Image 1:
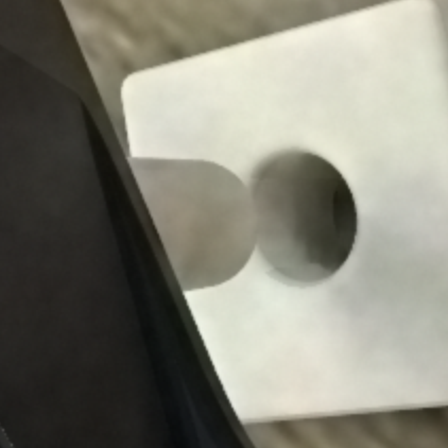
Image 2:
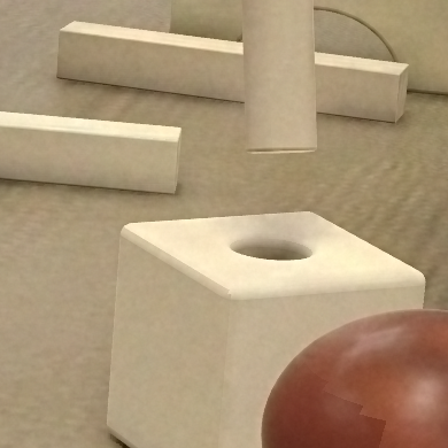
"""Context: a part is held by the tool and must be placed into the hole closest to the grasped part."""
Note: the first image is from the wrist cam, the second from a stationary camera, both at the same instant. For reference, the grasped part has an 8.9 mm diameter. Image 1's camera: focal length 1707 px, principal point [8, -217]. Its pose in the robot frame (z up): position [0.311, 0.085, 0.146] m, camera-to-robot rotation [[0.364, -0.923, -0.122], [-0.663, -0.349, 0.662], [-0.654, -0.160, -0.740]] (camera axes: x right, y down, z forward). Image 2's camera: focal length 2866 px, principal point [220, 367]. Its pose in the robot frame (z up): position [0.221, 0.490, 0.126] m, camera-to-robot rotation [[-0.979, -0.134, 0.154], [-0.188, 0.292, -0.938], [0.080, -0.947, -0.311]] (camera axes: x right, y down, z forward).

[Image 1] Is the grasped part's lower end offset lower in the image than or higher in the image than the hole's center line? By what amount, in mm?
0 mm

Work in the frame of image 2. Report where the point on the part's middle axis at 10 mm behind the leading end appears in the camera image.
[279, 71]

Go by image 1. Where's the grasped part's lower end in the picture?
[199, 223]

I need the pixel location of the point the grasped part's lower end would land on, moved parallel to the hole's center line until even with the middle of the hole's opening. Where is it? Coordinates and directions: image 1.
[291, 218]

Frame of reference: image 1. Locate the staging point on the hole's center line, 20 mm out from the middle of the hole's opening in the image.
[139, 225]

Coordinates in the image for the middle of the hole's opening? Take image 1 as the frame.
[294, 217]

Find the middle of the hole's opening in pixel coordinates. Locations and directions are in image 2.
[271, 246]

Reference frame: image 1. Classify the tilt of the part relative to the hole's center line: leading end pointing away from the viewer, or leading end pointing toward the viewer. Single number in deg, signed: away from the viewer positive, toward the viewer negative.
17.0

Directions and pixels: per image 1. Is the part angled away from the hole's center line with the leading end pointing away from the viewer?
yes

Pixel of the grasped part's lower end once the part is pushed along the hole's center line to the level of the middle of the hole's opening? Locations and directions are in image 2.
[272, 247]

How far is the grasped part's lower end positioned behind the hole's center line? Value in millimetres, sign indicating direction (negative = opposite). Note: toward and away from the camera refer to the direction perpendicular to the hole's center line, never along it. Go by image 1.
0

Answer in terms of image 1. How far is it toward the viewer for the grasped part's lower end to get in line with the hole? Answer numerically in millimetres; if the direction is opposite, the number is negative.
0

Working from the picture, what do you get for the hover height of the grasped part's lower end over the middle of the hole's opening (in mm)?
12

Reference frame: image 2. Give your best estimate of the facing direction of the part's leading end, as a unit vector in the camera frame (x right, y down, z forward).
[0.03, 1.00, 0.04]

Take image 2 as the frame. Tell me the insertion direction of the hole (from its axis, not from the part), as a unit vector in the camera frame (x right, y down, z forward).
[-0.08, 0.95, 0.31]

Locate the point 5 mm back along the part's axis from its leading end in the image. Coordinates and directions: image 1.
[177, 224]

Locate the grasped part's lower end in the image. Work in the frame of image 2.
[281, 152]
